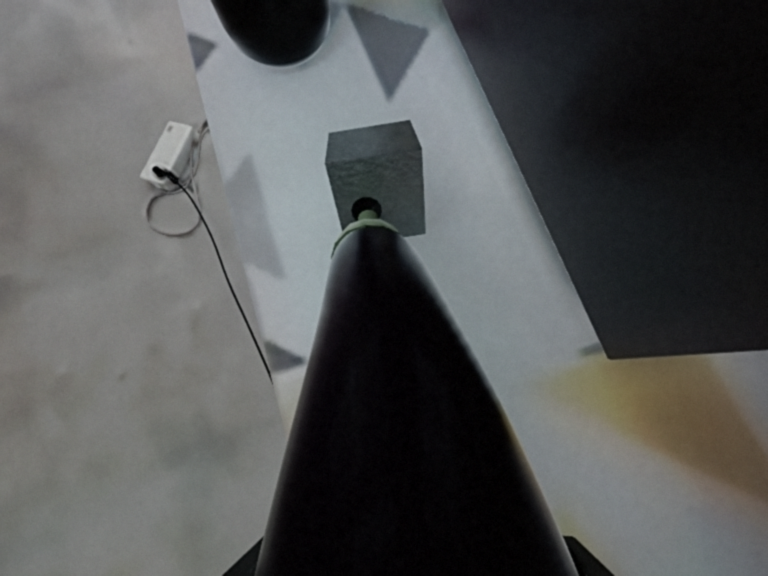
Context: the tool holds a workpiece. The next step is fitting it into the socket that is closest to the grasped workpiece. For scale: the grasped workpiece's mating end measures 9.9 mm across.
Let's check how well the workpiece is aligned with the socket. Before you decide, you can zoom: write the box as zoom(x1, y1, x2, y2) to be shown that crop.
zoom(320, 170, 430, 280)
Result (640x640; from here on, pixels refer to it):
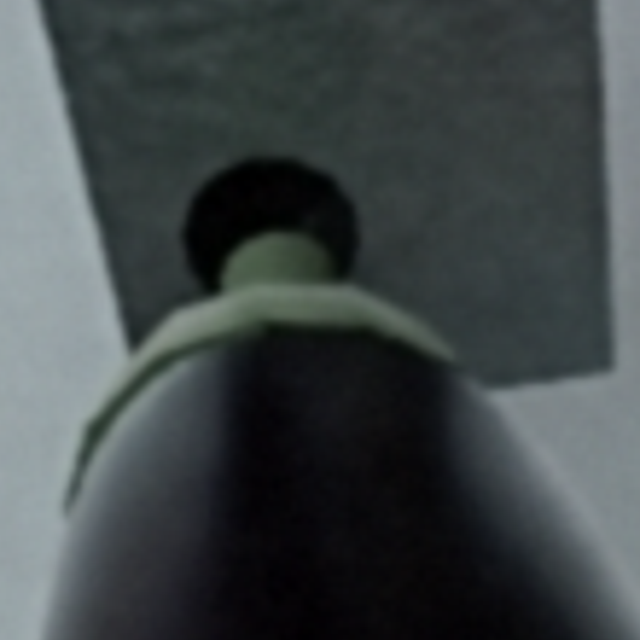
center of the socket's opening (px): (271, 238)
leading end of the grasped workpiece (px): (281, 284)
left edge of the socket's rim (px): (182, 244)
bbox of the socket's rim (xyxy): [182, 157, 359, 313]
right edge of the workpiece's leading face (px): (340, 280)
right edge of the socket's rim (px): (360, 232)
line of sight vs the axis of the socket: 30°
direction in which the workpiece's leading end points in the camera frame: [-0.06, -0.70, 0.71]
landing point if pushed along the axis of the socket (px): (280, 273)
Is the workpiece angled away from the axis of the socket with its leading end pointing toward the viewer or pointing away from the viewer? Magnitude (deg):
1° toward
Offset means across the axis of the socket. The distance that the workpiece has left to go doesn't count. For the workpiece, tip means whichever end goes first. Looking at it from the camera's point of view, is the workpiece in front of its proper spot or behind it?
behind
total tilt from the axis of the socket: 1°
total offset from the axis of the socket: 2.9 mm
